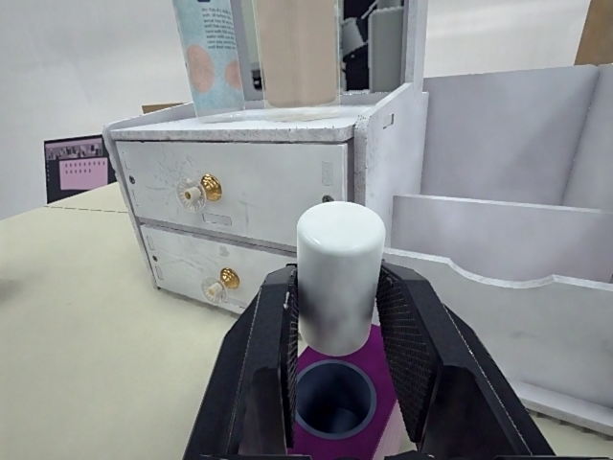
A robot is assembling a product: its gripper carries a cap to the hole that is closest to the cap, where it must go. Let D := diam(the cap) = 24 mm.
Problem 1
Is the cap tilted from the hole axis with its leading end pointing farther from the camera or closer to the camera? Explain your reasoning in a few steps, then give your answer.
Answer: If it were straight, the cap would be seen about 48° from end-on
It's seen about 37° from end-on
Its top leans 48 - 37 = 11° closer to the camera, so its leading end points farther from the camera
Answer: farther

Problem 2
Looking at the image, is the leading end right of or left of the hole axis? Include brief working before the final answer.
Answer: Leading end at (334, 324), hole at (332, 394)
Gap along the axis ≈ 19.0 mm
Pushed straight in, it lands at (335, 364)
Its miss has a component of 4.7 px right
Scale that way ≈ 2.88 px/mm
Offset = 4.7 / 2.88 = 1.6 mm
Answer: right

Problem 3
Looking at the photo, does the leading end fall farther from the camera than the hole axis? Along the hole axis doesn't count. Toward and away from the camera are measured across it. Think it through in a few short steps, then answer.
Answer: Leading end at (334, 324), hole at (332, 394)
Gap along the axis ≈ 19.0 mm
Pushed straight in, it lands at (335, 364)
Its miss has a component of 29.5 px farther from the camera
Scale that way ≈ 2.48 px/mm
Offset = 29.5 / 2.48 = 11.9 mm
Answer: yes

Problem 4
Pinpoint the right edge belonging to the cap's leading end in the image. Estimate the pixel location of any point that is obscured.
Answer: (369, 325)

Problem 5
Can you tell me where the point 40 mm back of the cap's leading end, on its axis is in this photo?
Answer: (340, 229)

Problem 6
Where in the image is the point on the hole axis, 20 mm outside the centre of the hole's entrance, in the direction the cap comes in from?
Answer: (330, 349)

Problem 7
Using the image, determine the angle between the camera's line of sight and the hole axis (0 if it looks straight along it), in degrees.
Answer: 37 degrees

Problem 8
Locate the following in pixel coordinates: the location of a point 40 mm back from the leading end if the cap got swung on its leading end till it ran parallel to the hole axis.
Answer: (329, 215)
